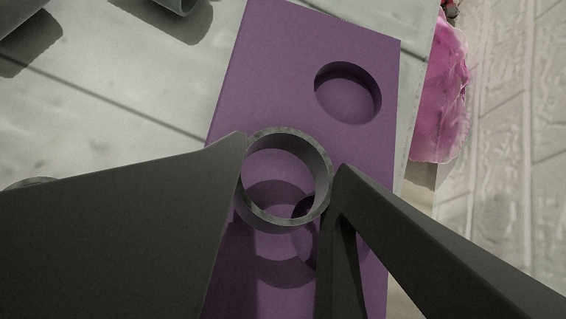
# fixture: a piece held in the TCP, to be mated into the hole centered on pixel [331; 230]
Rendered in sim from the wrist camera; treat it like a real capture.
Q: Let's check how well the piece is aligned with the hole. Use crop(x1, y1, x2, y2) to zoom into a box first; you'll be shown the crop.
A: crop(100, 9, 410, 319)
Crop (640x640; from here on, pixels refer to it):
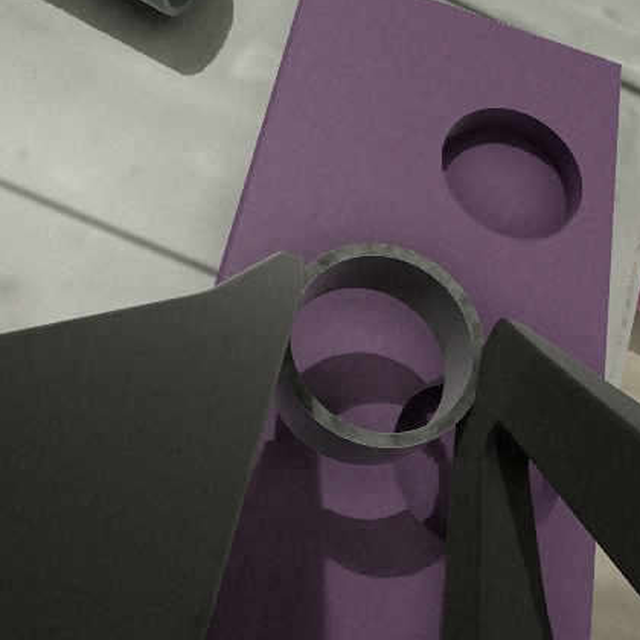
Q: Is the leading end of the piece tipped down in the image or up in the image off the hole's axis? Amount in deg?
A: 0°
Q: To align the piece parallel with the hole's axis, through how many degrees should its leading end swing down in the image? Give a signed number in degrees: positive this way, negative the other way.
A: 0
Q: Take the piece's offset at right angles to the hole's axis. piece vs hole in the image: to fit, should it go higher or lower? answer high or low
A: low
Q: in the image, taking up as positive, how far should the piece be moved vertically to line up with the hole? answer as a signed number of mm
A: -9 mm
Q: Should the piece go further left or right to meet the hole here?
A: right
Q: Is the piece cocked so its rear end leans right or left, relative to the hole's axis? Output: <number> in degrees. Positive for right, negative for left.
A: 0
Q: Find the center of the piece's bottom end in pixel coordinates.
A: (363, 366)
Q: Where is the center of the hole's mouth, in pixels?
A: (478, 457)
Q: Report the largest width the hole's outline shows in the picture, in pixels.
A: 185 px
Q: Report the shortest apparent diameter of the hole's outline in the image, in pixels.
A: 163 px
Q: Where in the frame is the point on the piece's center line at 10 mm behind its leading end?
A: (382, 342)
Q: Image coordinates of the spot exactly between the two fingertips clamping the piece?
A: (385, 329)
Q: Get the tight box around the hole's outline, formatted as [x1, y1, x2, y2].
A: [391, 371, 561, 551]
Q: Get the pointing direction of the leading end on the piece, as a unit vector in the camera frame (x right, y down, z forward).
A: [-0.25, 0.37, 0.89]
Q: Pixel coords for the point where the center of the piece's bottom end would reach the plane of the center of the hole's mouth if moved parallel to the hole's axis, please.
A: (343, 392)
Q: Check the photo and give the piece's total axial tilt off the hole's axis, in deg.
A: 0°
